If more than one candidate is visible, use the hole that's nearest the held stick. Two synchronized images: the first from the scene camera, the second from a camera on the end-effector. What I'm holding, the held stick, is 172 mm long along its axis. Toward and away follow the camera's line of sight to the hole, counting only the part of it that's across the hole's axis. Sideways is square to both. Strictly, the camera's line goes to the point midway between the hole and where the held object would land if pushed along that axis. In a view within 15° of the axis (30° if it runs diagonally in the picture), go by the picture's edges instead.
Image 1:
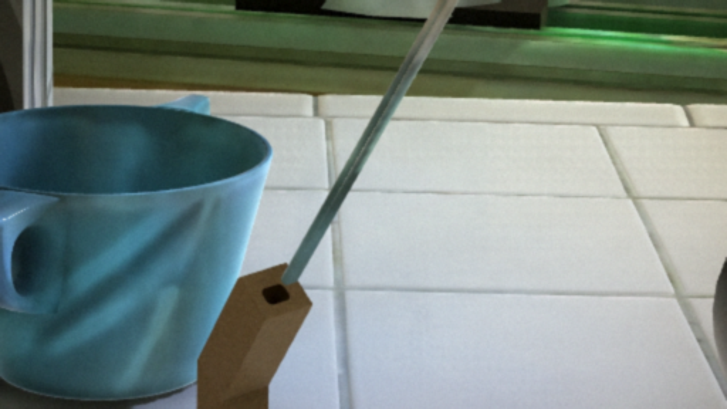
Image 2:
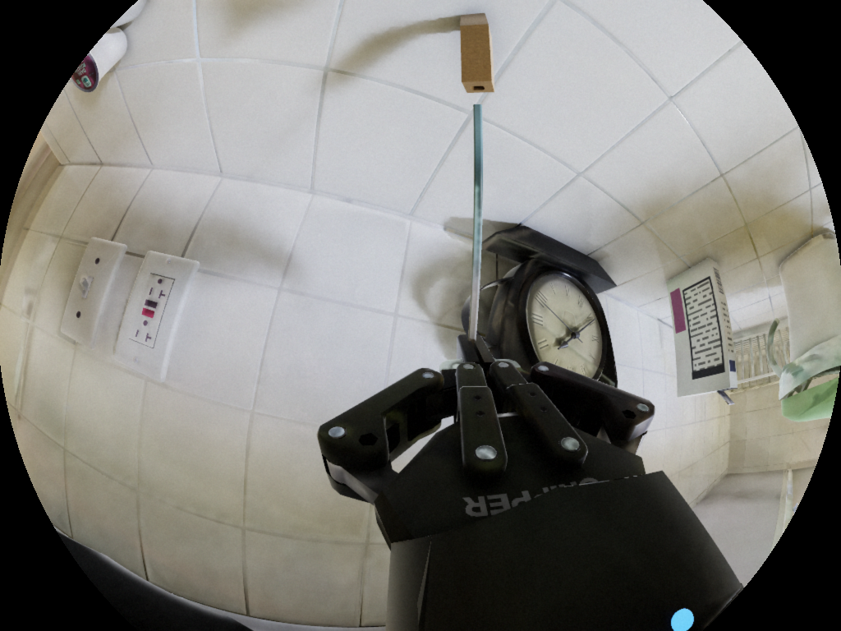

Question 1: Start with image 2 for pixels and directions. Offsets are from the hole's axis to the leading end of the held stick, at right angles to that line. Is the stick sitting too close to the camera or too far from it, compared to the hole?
Too far
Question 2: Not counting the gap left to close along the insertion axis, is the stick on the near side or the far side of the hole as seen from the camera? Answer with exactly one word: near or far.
far
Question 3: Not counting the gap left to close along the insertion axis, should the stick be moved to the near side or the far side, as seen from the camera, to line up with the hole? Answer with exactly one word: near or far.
near
